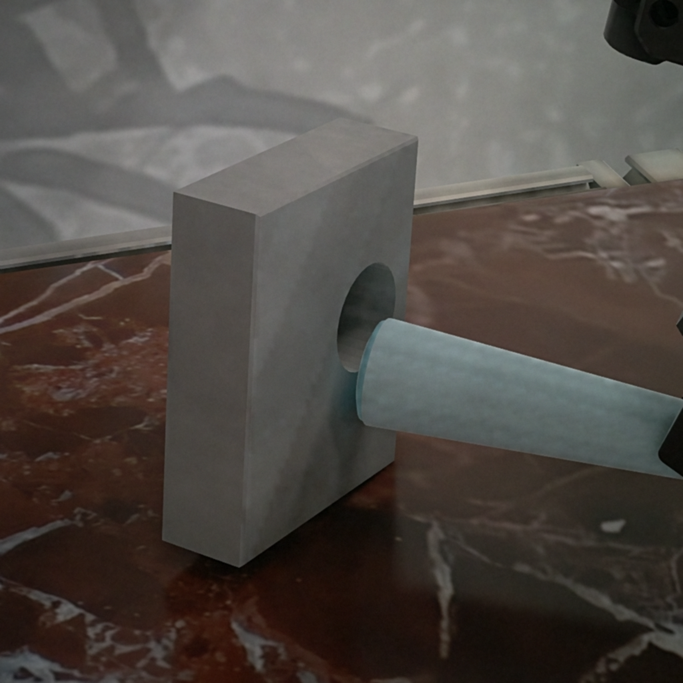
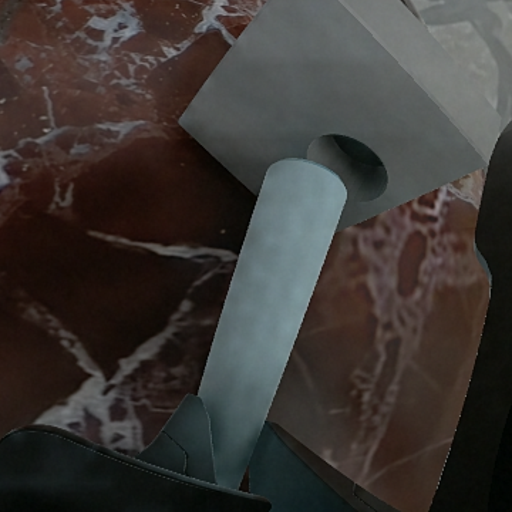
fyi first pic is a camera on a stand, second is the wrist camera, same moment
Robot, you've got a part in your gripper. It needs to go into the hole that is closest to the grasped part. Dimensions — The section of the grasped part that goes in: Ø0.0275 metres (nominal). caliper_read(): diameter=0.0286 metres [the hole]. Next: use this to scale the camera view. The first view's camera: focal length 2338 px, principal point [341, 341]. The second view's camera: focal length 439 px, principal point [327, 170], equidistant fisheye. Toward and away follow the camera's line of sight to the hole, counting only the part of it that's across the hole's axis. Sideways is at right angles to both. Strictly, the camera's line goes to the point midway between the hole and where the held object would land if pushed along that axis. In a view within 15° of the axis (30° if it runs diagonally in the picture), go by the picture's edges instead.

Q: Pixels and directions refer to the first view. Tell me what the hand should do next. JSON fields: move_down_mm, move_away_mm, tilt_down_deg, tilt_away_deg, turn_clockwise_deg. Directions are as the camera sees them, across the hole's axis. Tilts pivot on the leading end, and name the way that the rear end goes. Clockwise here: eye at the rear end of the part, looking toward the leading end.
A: {"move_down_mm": -12.5, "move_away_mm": 0.3, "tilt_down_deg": 4, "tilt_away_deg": -14, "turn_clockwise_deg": 0}
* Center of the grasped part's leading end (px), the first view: [367, 369]
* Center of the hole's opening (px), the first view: [366, 317]
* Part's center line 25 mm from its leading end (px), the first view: [462, 390]
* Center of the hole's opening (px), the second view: [346, 169]
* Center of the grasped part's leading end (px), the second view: [308, 178]
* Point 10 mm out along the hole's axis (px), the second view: [333, 190]
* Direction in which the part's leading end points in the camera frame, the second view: [0.26, -0.80, 0.54]
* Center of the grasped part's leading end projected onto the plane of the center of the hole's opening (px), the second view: [314, 170]
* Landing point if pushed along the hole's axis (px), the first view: [352, 364]
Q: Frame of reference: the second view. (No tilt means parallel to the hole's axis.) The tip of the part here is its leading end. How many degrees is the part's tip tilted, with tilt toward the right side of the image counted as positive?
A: -12°
